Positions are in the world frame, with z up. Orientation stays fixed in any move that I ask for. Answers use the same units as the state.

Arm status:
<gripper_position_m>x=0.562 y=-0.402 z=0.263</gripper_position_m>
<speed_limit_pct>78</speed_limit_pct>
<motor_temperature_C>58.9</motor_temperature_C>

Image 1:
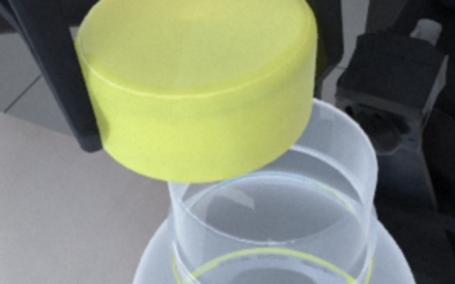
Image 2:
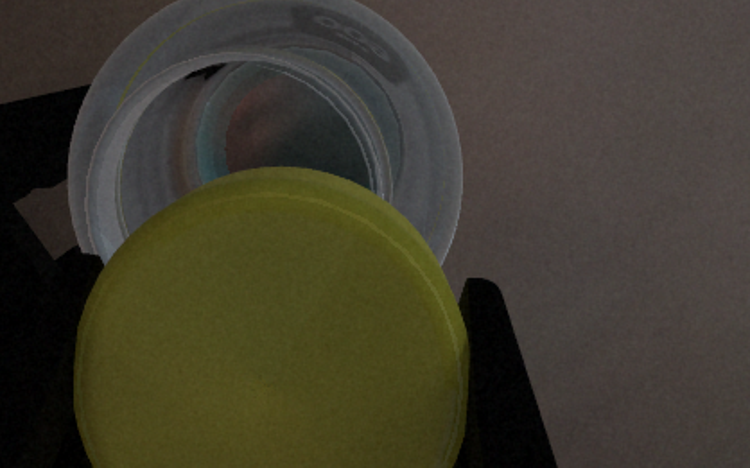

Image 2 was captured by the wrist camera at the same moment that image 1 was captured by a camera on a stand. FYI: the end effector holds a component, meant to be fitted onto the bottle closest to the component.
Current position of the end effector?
x=0.562 y=-0.402 z=0.263
